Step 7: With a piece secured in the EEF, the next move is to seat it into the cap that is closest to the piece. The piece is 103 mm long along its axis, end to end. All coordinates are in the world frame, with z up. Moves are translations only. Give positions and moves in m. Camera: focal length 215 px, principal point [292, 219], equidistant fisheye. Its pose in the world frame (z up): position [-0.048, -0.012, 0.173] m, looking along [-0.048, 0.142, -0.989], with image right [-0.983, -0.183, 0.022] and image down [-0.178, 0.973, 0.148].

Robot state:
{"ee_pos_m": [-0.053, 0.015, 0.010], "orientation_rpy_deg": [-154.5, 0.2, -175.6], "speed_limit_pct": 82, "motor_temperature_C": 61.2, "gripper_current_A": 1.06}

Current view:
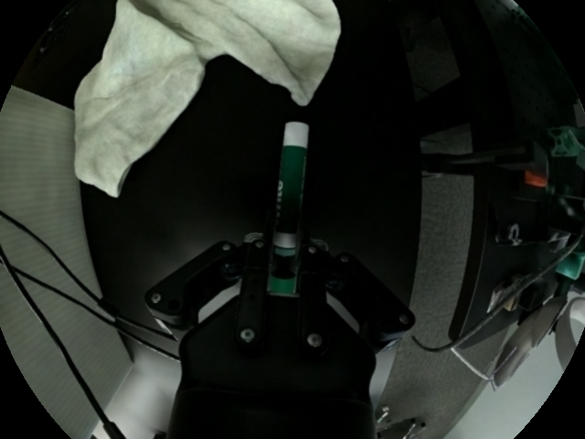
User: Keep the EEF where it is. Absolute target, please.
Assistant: [-0.053, 0.015, 0.010]
